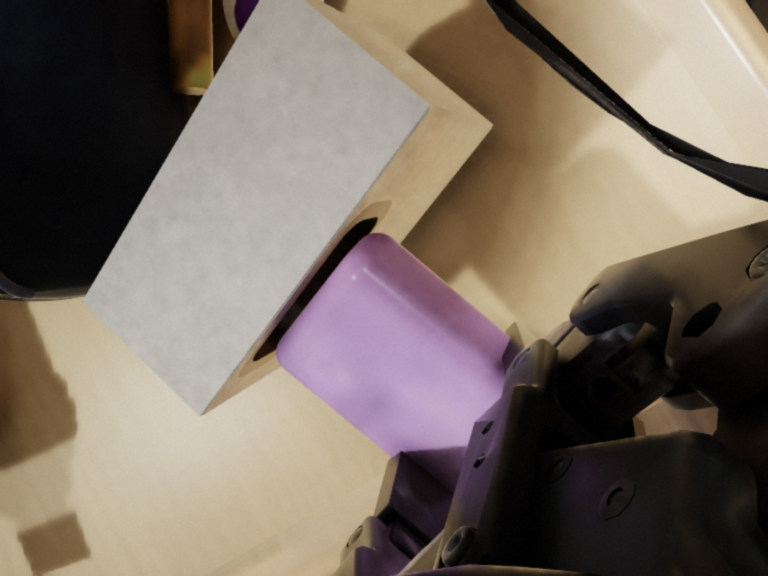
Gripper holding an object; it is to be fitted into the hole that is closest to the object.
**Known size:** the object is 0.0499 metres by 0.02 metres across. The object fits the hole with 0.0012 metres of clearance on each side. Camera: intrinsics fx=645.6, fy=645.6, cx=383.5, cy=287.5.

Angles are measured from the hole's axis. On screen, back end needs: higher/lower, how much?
Lower, 2.5°
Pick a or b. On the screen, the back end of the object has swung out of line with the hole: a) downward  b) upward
b
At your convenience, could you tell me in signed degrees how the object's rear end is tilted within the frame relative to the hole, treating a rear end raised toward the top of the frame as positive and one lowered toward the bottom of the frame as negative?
+2.5°
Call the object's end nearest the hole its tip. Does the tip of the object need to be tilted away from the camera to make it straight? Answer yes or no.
yes
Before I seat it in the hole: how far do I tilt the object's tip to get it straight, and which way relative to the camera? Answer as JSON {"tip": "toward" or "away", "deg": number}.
{"tip": "away", "deg": 9.6}
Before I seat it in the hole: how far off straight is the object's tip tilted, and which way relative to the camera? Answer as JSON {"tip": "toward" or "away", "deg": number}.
{"tip": "toward", "deg": 9.6}
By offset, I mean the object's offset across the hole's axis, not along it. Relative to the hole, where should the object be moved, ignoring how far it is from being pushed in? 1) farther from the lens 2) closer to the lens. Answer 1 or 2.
1
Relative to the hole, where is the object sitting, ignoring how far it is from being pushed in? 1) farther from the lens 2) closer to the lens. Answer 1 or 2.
2
